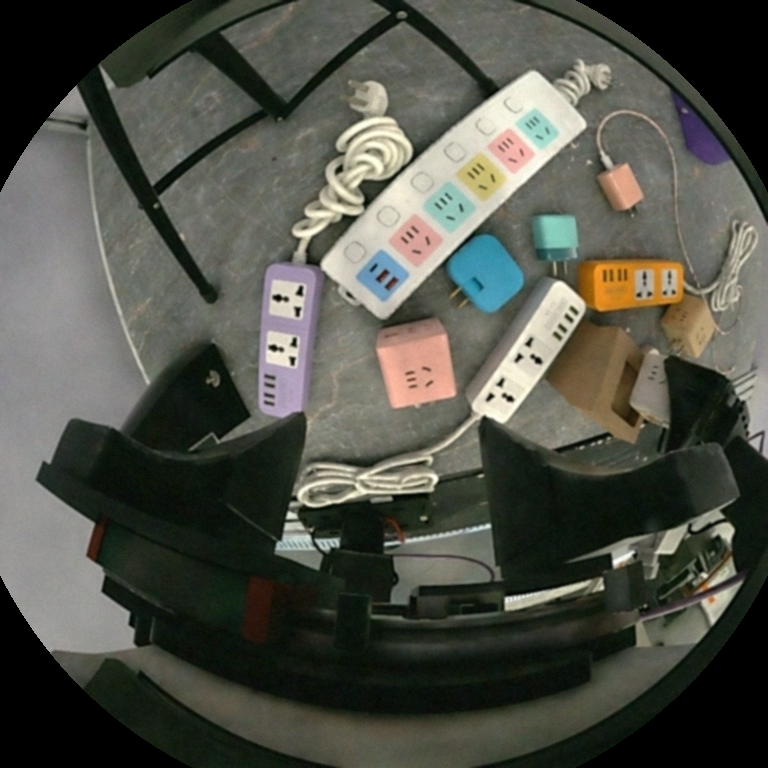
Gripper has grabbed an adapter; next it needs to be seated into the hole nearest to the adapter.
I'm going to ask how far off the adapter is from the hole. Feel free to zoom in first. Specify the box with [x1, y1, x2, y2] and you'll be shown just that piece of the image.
[570, 300, 710, 440]
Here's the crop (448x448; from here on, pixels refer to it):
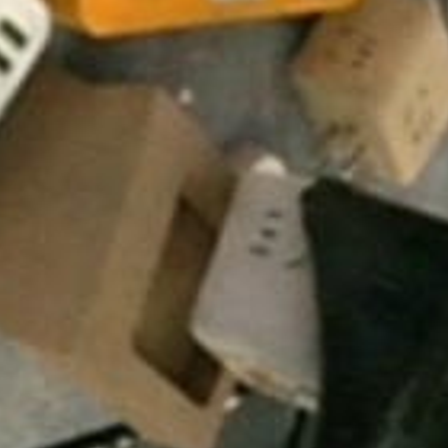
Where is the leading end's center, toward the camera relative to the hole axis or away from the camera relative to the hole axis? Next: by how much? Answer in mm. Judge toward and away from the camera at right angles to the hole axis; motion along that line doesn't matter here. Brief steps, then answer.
Leading end at [243, 278], hole at [201, 294]
Gap along the axis ≈ 4.3 mm
Pushed straight in, it lands at [233, 276]
Its miss has a component of 29.2 px away from the camera
Scale that way ≈ 1.42 px/mm
Offset = 29.2 / 1.42 = 20.6 mm
=> 20.6 mm away
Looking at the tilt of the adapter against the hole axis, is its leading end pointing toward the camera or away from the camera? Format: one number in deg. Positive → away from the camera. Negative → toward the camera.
2
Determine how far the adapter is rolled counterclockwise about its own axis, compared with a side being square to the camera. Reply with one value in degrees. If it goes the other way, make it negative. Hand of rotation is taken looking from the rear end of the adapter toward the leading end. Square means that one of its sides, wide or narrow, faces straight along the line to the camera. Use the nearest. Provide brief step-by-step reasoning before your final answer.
Across its leading end, its midline runs from [214, 352] to [267, 205]
Square to the camera, that would run from [224, 357] to [258, 198]
So it's rolled about 16° clockwise
=> -16
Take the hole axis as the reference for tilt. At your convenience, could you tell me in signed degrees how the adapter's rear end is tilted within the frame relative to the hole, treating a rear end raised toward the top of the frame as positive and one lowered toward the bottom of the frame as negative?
-4°
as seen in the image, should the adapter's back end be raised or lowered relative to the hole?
it should be raised.
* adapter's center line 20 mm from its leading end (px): [287, 290]
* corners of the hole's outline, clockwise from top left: [187, 163], [261, 248], [206, 414], [126, 347]
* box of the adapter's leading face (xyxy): [184, 172, 292, 376]
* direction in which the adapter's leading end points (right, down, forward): [-0.11, -0.19, 0.97]
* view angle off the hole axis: 57°
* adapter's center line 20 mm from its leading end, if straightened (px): [288, 286]
